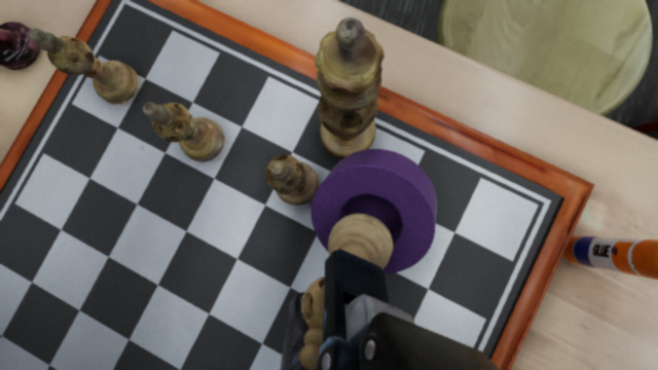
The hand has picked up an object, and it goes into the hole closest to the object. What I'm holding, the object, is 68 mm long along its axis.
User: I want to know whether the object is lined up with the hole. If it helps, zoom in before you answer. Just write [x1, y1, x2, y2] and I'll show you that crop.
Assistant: [230, 110, 490, 370]
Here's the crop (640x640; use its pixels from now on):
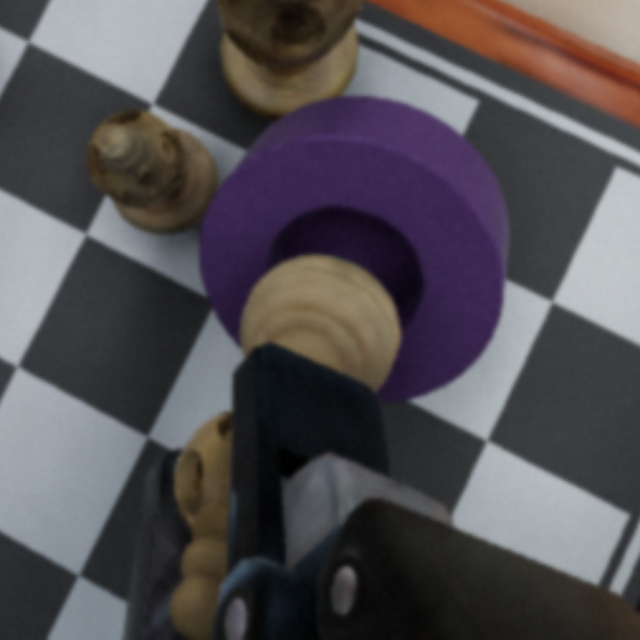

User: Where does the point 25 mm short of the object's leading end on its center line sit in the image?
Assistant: (287, 404)

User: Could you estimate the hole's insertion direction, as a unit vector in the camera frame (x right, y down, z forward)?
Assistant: [0.30, -0.42, 0.86]

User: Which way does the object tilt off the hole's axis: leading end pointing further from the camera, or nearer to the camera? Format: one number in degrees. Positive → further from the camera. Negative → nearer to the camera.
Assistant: -0.3

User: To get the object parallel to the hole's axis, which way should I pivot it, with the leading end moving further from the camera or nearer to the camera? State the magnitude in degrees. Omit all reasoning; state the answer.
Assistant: 0.3 deg further

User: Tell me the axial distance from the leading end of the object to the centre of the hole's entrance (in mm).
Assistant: 10.0

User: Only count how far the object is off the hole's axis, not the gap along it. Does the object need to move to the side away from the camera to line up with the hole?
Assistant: No

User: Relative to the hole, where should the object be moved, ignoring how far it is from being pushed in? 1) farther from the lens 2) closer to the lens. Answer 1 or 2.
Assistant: 2

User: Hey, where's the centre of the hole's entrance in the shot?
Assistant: (343, 280)

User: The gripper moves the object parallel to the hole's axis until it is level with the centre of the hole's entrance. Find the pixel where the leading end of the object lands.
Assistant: (335, 291)

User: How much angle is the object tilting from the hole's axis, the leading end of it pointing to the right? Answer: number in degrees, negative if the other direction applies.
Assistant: 0.8

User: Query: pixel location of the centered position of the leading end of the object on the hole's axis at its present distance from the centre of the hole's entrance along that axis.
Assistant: (332, 307)
